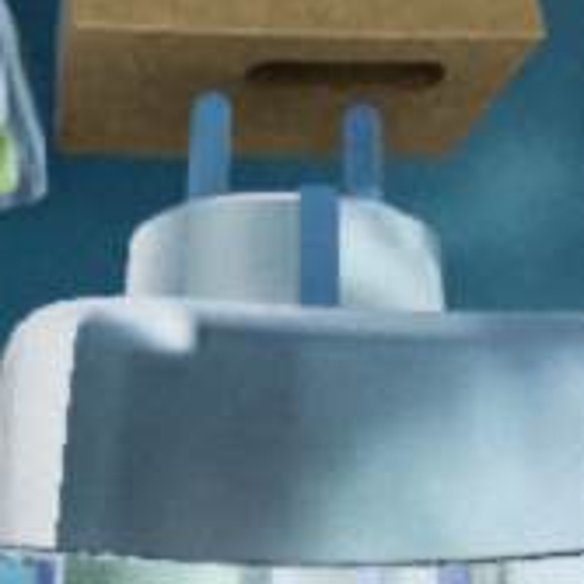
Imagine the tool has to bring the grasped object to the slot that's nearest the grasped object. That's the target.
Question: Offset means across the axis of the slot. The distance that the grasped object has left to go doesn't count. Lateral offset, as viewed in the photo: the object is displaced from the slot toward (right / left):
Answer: Left

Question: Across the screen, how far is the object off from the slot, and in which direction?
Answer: 7.6 mm to the left
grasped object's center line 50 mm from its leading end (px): (280, 501)
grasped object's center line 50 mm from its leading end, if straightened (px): (330, 498)
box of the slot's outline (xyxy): [241, 60, 445, 92]

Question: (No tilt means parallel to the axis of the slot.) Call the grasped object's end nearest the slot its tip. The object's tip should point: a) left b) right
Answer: a
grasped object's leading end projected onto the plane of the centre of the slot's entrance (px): (285, 73)
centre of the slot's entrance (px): (345, 77)

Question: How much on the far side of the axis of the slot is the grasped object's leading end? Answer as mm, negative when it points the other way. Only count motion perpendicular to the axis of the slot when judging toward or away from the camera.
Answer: -3.2

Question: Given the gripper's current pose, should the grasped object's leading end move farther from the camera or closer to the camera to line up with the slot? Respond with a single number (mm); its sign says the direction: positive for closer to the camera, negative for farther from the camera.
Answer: -3.2
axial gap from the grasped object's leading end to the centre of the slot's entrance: 3.9 mm
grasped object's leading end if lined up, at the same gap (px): (349, 104)

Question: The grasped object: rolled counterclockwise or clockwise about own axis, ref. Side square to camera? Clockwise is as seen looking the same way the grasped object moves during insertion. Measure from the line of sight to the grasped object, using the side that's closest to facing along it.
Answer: clockwise
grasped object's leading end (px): (288, 100)
